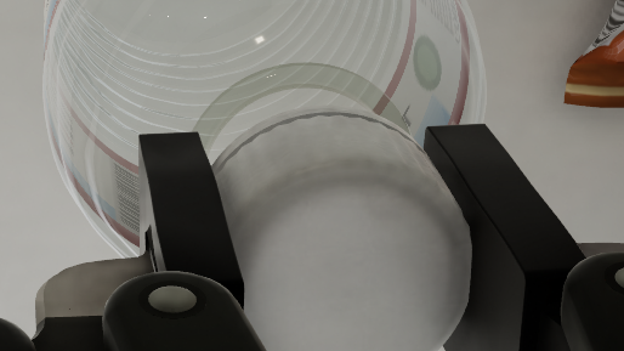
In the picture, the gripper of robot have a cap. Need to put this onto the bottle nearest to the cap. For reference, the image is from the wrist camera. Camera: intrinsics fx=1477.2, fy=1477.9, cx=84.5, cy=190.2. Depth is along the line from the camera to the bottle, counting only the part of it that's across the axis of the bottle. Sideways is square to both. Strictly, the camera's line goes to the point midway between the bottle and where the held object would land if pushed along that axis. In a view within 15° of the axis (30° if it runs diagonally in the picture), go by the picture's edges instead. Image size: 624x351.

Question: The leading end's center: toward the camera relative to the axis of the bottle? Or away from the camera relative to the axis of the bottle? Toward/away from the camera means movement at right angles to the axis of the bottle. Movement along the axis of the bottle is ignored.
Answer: toward
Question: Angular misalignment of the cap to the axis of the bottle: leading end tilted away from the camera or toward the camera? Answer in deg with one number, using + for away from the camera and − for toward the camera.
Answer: -1
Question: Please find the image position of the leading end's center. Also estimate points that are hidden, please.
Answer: [318, 223]
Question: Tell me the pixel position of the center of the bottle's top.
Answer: [299, 179]
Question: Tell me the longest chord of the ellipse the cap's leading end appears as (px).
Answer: 255
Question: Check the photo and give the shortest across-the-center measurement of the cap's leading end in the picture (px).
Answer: 225
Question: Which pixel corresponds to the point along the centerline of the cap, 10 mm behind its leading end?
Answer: [334, 262]
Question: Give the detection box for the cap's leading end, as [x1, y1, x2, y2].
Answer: [192, 105, 444, 334]
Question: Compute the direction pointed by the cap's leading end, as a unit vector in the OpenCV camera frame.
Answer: [-0.03, -0.38, 0.92]
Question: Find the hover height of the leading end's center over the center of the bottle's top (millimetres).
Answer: 18
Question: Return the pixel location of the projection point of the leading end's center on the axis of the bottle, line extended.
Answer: [325, 237]
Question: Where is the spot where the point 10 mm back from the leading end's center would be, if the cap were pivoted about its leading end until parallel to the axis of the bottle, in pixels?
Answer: [334, 260]
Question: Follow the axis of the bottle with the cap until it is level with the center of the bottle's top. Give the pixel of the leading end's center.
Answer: [293, 167]
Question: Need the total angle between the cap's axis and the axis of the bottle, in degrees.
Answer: 1
